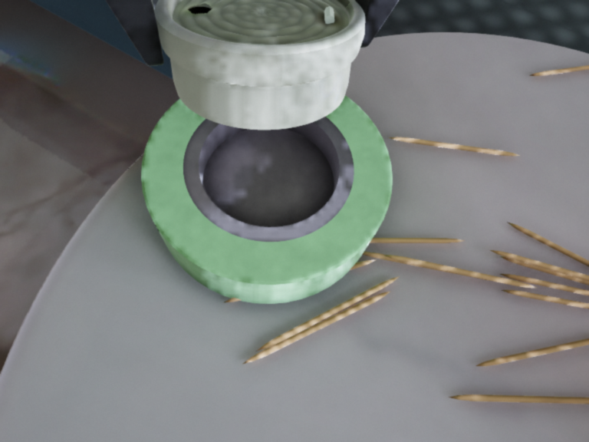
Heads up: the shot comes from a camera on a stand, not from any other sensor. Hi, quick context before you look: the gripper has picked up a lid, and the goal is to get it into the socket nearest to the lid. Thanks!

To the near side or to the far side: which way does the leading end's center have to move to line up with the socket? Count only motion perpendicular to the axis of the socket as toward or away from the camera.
Far side

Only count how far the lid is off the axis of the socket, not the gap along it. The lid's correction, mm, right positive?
3.2 mm

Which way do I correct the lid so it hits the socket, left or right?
right

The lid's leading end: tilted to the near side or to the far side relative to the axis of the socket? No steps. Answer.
Near side

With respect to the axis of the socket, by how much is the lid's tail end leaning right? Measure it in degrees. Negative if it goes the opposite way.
-1

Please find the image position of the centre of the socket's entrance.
x=270, y=163

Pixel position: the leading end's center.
x=262, y=81

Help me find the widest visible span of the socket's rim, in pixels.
141

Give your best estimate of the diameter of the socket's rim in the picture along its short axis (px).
118

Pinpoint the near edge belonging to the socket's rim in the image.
x=268, y=227

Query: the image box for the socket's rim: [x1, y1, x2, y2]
[198, 107, 339, 227]

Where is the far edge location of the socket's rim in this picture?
x=271, y=107

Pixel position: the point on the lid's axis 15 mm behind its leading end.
x=261, y=25

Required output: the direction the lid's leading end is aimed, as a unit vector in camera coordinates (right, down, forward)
[-0.05, 0.69, 0.73]

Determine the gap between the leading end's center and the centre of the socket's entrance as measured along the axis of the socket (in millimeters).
41.8

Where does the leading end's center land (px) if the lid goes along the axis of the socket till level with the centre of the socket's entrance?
x=261, y=164
